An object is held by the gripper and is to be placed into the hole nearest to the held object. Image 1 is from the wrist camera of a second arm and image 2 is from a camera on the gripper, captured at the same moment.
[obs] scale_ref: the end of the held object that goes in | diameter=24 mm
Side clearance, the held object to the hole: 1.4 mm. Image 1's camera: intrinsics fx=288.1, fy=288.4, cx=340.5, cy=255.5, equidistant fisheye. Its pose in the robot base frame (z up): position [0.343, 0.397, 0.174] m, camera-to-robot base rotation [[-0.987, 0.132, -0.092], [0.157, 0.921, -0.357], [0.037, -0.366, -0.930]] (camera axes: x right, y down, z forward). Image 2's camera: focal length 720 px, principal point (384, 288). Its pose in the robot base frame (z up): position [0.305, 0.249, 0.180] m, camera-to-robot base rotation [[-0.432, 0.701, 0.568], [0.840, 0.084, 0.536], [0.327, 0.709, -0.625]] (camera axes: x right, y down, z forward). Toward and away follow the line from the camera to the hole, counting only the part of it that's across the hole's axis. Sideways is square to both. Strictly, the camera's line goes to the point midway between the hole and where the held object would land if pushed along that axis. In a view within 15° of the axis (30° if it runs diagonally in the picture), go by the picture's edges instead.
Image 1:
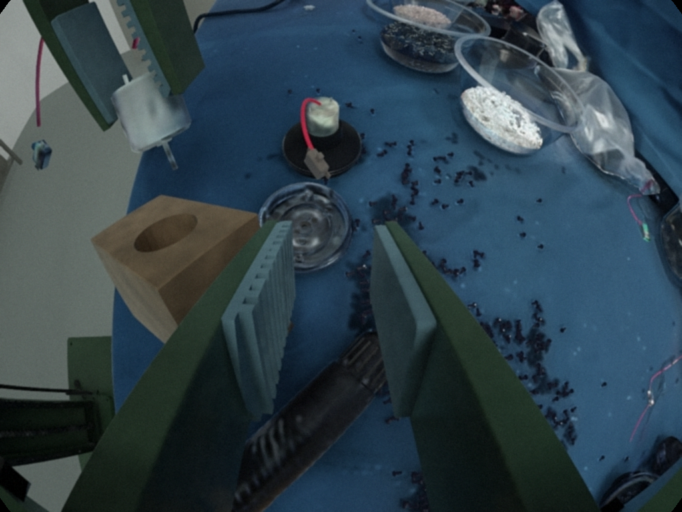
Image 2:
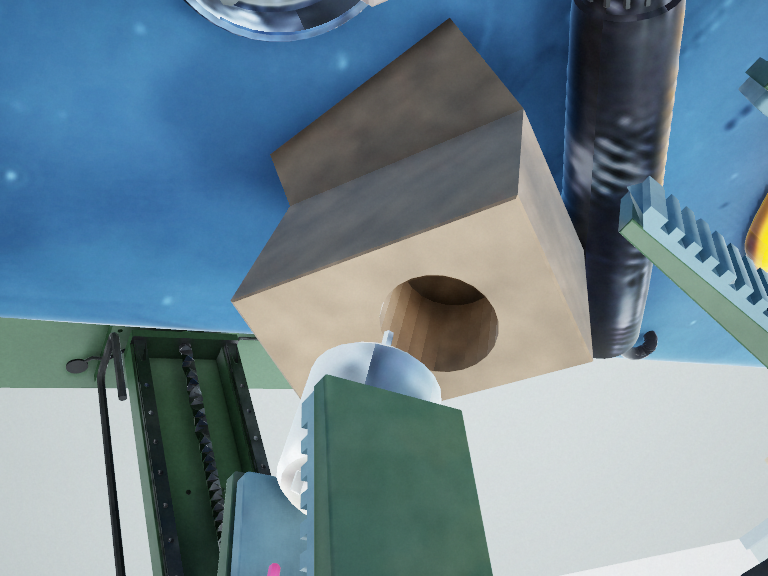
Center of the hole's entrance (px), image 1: (165, 231)
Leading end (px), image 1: (175, 168)
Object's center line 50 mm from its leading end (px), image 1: (130, 45)
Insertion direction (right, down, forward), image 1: [0.05, 0.81, 0.59]
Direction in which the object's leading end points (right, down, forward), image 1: [0.17, 0.75, 0.64]
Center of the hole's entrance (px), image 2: (438, 325)
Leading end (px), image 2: (389, 333)
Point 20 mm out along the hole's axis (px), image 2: (426, 384)
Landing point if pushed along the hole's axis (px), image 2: (404, 280)
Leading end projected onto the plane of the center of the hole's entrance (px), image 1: (189, 213)
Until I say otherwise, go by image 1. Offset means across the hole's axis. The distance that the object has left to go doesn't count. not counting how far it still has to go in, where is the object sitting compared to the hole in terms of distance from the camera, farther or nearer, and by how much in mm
farther, 7 mm
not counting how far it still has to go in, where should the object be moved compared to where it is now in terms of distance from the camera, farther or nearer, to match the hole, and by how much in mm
nearer, 7 mm
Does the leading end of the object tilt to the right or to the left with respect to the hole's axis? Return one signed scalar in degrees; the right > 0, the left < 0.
+8
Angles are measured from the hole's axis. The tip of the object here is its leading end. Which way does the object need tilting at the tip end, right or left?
Left
